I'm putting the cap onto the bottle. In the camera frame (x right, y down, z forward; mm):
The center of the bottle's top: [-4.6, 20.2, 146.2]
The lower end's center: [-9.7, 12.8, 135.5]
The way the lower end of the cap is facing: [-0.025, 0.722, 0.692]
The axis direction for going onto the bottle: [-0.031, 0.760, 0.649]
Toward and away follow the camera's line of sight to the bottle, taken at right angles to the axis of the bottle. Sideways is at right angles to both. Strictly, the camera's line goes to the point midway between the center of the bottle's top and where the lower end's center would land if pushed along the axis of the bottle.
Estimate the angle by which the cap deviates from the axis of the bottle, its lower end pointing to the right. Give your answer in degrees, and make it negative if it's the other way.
0.5
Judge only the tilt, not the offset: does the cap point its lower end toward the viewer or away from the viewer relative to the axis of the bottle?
away
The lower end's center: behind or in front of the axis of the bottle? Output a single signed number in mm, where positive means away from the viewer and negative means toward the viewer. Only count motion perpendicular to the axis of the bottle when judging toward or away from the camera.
-3.2
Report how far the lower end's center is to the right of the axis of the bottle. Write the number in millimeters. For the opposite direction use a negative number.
-5.6
